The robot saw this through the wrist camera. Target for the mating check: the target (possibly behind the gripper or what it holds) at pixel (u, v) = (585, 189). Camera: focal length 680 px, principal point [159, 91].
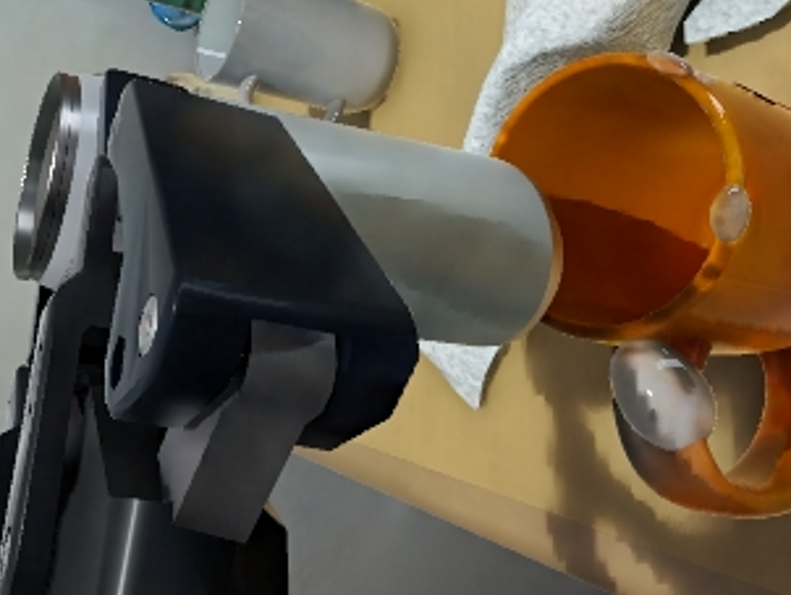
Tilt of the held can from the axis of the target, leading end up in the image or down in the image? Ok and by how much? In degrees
Up, 1.3 degrees
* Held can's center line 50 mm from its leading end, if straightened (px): [364, 224]
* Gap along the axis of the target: 11 mm
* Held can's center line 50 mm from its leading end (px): [366, 229]
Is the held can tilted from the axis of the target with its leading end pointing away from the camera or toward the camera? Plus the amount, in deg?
Away, 1.7 degrees
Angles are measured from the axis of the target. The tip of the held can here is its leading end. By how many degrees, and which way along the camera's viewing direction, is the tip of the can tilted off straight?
1.7° away from the camera
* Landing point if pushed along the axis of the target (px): [530, 258]
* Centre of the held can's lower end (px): [501, 252]
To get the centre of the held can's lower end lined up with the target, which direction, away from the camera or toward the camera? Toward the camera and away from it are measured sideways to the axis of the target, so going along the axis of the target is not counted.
Toward
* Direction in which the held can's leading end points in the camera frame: [0.94, 0.20, 0.28]
